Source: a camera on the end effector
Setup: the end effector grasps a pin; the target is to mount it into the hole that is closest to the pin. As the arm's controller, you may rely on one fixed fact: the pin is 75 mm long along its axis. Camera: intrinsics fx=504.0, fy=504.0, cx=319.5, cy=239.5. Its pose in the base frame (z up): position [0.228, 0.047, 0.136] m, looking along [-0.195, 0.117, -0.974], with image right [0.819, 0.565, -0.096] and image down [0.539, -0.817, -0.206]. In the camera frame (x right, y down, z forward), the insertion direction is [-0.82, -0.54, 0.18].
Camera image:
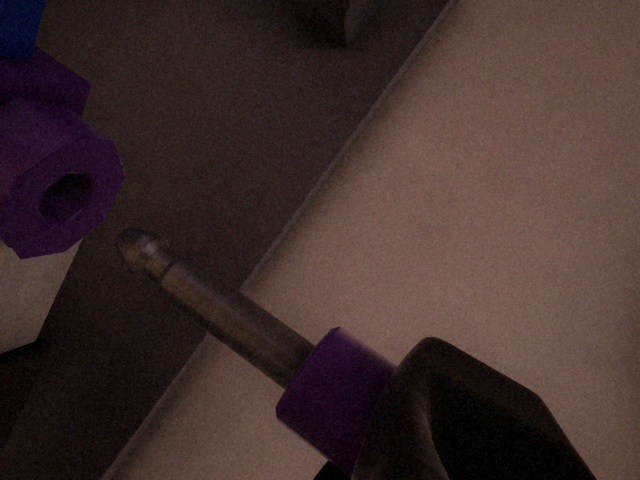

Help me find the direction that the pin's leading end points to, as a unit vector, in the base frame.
[-1.00, 0.01, -0.01]
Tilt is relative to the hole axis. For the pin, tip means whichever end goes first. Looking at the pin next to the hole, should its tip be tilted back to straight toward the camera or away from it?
Its tip should be tilted back toward the camera.
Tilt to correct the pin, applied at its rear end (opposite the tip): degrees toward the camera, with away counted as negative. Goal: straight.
-2°
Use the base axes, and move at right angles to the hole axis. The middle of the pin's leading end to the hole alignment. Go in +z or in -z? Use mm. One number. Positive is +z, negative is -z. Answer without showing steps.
+6.2
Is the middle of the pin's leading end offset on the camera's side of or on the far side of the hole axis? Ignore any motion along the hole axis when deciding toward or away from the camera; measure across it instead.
far side
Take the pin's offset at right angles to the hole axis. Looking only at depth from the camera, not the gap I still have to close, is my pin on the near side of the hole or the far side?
It's on the far side.
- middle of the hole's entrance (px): [67, 199]
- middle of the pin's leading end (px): [123, 237]
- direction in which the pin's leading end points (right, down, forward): [-0.82, -0.54, 0.20]
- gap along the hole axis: 8.2 mm
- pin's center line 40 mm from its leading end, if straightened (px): [319, 378]
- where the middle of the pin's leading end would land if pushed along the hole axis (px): [87, 211]
